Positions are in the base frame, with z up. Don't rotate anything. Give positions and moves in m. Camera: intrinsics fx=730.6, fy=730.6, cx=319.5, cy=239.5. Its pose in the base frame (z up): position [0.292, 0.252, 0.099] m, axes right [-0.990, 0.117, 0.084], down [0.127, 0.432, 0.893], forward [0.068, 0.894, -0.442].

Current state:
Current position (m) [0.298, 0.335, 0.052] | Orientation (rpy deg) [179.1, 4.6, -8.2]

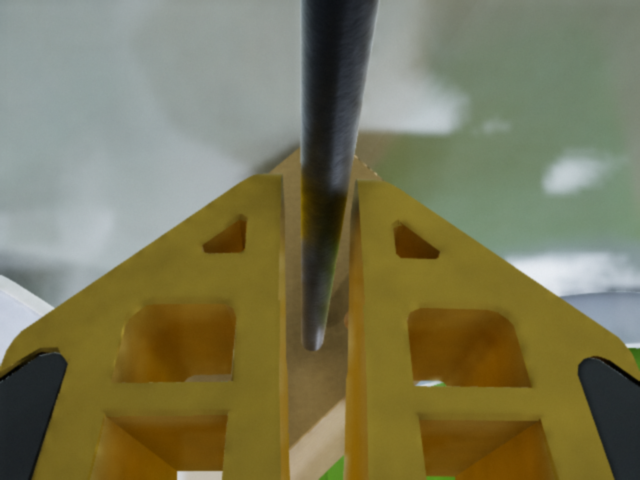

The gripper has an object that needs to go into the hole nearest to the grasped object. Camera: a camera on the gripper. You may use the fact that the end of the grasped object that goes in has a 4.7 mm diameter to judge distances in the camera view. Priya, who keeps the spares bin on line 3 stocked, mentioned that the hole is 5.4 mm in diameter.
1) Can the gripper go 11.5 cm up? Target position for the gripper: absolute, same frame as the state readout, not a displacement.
[0.298, 0.335, 0.167]
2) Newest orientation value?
[179.1, 4.6, -8.2]
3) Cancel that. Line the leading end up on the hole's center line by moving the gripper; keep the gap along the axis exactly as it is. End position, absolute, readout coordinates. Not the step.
[0.289, 0.335, 0.048]
